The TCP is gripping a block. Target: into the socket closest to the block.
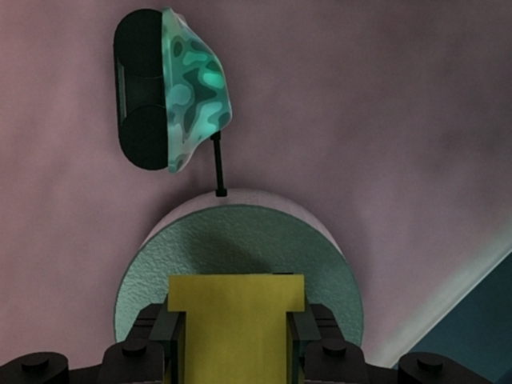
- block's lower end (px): x=236, y=327
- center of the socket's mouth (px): x=238, y=327
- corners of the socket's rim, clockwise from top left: x=177, y=276, x=295, y=272, x=297, y=375, x=183, y=379
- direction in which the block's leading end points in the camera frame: [-0.03, 0.15, 0.99]
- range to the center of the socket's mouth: 18.6 cm
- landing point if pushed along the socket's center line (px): x=237, y=307
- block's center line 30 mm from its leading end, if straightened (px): x=234, y=380
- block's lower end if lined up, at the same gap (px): x=237, y=348
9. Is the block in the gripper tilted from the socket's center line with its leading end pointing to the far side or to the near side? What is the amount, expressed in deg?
far side, 20 deg
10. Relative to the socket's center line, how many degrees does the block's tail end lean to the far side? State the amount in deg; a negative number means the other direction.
-20
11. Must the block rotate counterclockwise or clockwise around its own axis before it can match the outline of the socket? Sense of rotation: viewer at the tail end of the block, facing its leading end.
counterclockwise
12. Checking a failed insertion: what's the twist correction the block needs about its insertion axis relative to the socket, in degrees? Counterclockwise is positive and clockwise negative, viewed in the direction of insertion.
2°
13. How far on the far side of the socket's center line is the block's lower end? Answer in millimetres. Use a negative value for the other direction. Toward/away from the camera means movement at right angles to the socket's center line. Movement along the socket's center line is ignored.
-7.1
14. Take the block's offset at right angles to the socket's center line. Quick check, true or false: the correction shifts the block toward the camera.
False
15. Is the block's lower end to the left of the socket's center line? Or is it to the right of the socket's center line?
left
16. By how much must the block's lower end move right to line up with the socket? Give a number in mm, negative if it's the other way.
+0.6
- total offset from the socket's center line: 7.1 mm
